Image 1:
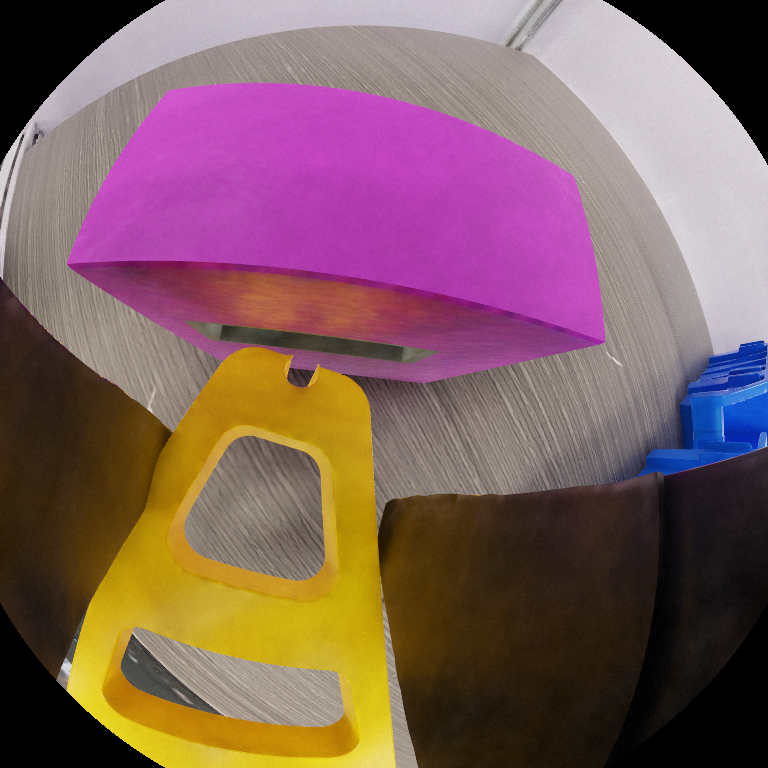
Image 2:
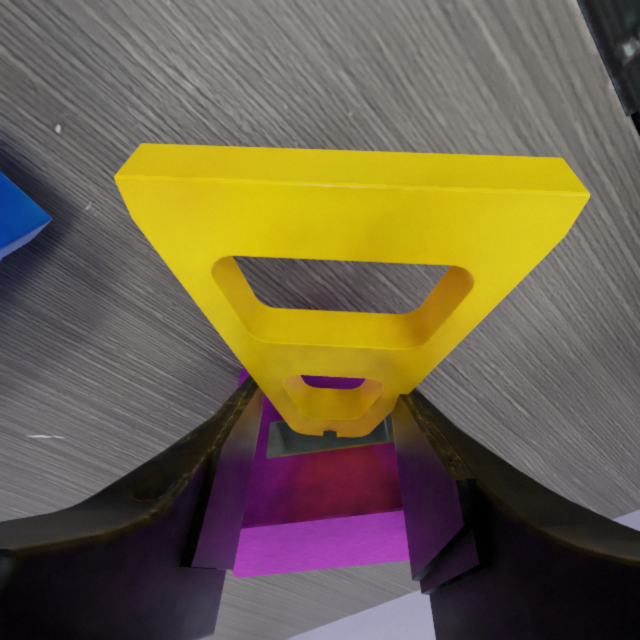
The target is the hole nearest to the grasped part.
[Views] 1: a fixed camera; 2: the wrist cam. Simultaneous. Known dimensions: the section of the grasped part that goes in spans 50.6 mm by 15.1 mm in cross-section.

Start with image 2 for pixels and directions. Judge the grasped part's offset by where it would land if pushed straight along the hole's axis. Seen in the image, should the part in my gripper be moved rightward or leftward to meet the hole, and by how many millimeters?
Leftward, 1.4 mm

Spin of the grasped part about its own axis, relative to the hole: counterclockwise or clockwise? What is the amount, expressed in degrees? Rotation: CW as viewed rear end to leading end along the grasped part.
clockwise, 6°

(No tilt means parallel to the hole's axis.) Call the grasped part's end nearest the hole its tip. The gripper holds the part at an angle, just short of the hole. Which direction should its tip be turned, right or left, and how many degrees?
Right, 8 degrees

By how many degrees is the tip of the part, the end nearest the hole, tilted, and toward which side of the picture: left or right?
8° to the left

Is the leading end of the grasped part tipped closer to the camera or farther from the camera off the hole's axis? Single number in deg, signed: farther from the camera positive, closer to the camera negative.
+17
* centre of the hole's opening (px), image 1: x=310, y=343
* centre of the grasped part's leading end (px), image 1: x=301, y=370
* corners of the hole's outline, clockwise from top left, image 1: x=197, y=322, x=425, y=350, x=402, y=361, x=219, y=340
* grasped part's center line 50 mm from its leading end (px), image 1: x=249, y=570
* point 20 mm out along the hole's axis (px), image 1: x=302, y=422
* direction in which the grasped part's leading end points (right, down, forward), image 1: [0.19, -0.90, 0.39]
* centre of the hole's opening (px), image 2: x=329, y=431
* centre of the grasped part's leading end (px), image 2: x=330, y=421
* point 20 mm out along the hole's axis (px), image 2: x=322, y=403
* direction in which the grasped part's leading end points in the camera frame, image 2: [-0.01, 0.64, 0.77]
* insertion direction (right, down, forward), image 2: [0.18, 0.81, 0.56]
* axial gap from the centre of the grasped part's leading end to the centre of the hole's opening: 7.1 mm
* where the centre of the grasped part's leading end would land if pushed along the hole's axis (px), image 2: x=332, y=431
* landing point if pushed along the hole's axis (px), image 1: x=305, y=342
